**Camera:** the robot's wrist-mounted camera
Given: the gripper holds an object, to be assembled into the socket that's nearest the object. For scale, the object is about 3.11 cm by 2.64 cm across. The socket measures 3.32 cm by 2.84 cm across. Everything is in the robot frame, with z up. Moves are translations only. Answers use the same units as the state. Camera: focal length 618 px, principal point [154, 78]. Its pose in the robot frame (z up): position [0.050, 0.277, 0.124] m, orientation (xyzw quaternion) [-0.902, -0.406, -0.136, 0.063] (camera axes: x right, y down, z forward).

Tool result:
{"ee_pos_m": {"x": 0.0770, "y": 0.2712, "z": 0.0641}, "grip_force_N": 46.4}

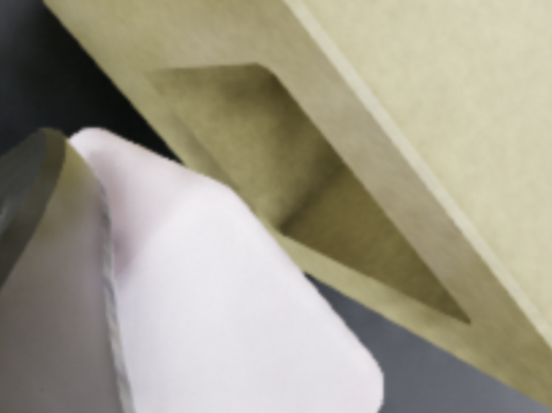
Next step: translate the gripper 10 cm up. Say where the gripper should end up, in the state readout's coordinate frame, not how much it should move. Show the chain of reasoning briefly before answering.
Now at {"x": 0.0770, "y": 0.2712, "z": 0.0641}
Move by {"x": 0.0000, "y": 0.0000, "z": 0.1000}
x: 0.0770 + 0.0000 = 0.0770
y: 0.2712 + 0.0000 = 0.2712
z: 0.0641 + 0.1000 = 0.1641
So: {"x": 0.0770, "y": 0.2712, "z": 0.1641}

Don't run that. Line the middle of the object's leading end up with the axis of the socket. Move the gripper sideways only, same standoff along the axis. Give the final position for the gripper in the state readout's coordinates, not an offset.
{"x": 0.0769, "y": 0.2712, "z": 0.0641}
